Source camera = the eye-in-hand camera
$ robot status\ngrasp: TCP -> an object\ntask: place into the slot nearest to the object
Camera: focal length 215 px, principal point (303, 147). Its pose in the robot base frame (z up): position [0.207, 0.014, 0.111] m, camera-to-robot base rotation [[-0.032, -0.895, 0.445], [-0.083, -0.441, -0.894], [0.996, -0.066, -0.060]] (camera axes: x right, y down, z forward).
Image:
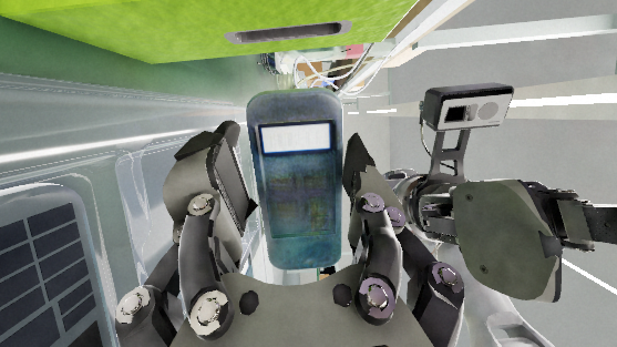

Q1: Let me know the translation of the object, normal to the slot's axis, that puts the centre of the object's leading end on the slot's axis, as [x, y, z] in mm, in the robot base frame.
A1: [1.7, -2.6, -0.3]
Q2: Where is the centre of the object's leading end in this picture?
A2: (292, 89)
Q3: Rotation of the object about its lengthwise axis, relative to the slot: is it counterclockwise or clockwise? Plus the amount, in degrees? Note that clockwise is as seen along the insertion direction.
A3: 4° clockwise
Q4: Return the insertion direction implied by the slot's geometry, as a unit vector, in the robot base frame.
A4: [0.83, 0.56, 0.00]
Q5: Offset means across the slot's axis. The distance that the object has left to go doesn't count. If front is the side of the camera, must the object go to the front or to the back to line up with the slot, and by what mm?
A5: To the back, 3 mm.
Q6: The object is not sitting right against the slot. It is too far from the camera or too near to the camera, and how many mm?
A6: Too near to the camera, by 3 mm.
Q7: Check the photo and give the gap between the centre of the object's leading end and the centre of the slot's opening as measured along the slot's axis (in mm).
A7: 29
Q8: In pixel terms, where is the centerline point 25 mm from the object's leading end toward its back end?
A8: (296, 134)
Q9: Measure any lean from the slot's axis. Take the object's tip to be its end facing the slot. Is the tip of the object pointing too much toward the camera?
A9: Yes
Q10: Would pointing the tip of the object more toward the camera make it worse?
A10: Yes
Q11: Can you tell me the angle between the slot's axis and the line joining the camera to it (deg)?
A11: 70
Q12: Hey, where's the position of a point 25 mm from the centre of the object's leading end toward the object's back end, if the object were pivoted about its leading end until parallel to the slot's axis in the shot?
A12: (296, 136)
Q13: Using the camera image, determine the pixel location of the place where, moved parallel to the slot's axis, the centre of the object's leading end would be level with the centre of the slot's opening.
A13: (288, 31)
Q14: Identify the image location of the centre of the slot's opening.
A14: (288, 33)
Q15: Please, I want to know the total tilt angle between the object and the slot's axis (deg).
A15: 14
